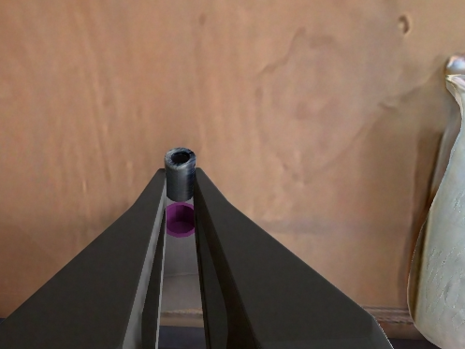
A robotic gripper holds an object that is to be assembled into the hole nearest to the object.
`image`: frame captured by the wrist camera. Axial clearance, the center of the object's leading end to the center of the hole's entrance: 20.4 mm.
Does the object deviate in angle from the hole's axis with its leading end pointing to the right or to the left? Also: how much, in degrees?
left, 0.2°

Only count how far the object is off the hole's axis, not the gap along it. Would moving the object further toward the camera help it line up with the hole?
No

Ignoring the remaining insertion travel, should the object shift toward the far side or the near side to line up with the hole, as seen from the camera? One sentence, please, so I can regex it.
It should shift toward the far side.

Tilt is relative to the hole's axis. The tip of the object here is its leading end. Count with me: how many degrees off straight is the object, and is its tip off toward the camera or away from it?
3.5 degrees, away from the camera.

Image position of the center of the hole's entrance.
(180, 218)

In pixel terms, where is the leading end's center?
(180, 190)

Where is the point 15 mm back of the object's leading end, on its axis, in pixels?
(180, 163)

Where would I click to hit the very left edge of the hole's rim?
(163, 218)

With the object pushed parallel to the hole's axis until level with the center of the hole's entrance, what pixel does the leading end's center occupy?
(179, 225)

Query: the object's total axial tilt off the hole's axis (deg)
3.5°
